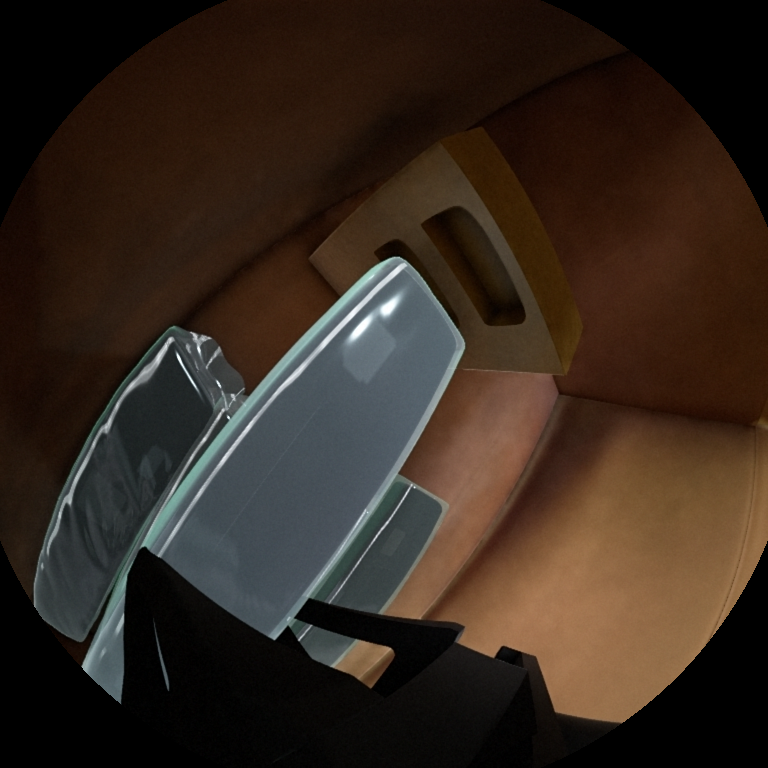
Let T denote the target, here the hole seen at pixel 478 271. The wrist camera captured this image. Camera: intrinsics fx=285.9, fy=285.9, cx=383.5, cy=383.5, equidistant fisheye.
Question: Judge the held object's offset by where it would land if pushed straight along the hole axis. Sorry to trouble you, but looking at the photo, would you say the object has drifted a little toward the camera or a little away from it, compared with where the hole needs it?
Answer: away

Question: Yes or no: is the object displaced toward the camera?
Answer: No

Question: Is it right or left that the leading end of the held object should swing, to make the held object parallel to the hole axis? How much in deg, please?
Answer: Right, 2.9 degrees

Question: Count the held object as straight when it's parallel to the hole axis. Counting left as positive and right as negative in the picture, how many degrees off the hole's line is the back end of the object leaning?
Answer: -2.9°

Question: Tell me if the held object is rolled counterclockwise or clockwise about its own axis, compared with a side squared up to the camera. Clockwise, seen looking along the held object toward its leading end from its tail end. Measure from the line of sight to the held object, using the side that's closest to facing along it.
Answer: Clockwise

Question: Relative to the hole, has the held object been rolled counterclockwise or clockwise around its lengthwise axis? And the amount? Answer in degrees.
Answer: Clockwise, 0.2 degrees

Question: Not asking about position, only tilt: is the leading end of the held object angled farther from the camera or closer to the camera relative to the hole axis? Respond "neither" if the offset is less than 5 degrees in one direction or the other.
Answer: neither

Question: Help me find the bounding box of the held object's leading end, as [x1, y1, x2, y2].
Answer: [373, 256, 464, 352]

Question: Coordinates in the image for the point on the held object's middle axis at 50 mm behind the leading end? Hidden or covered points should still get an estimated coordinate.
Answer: (351, 400)

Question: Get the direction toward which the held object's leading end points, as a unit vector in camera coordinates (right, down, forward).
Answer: [0.56, -0.75, 0.35]

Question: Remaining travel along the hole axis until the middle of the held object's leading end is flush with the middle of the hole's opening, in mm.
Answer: 13.5 mm

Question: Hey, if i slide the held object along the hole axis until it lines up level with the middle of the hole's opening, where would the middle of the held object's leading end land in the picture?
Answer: (439, 290)

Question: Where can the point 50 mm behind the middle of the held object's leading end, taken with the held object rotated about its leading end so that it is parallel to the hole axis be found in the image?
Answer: (344, 397)
